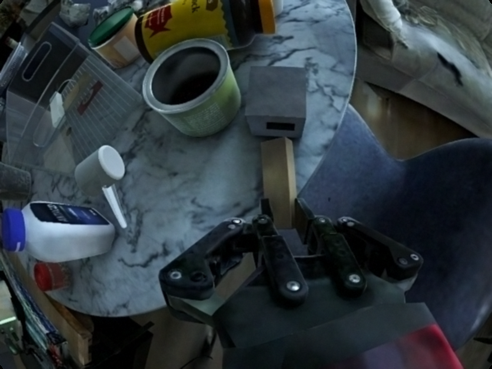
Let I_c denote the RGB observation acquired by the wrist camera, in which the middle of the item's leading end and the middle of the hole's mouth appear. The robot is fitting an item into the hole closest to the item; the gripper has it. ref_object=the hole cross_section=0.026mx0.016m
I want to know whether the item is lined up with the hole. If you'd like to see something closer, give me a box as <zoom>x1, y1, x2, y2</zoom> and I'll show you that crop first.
<zoom>180, 80, 350, 250</zoom>
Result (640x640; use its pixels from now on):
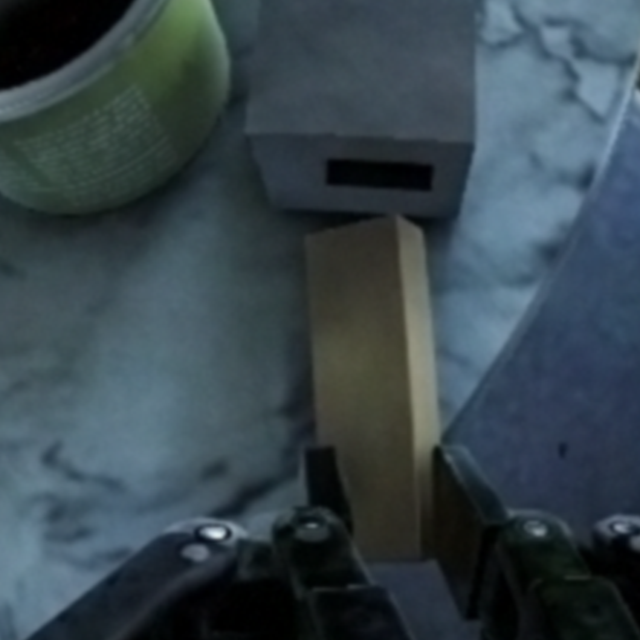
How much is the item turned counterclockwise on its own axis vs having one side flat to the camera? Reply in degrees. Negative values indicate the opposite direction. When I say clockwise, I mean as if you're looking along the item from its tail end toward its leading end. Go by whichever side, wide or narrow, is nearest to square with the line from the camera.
27
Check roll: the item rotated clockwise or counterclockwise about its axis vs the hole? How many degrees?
27 degrees counterclockwise
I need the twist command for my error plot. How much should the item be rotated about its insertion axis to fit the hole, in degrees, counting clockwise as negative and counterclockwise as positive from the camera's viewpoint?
-27°
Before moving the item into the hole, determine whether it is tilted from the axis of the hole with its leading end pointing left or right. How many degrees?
8 degrees left
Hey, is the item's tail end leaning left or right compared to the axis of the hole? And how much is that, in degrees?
8 degrees right
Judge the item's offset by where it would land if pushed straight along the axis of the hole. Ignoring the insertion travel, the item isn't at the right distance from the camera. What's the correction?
Bring it closer to the camera.
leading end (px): (363, 231)
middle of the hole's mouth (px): (377, 175)
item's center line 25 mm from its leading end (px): (371, 336)
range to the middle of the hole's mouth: 18.9 cm
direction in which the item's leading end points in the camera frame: [-0.04, -0.99, 0.13]
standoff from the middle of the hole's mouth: 13.6 mm
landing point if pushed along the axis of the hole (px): (367, 178)
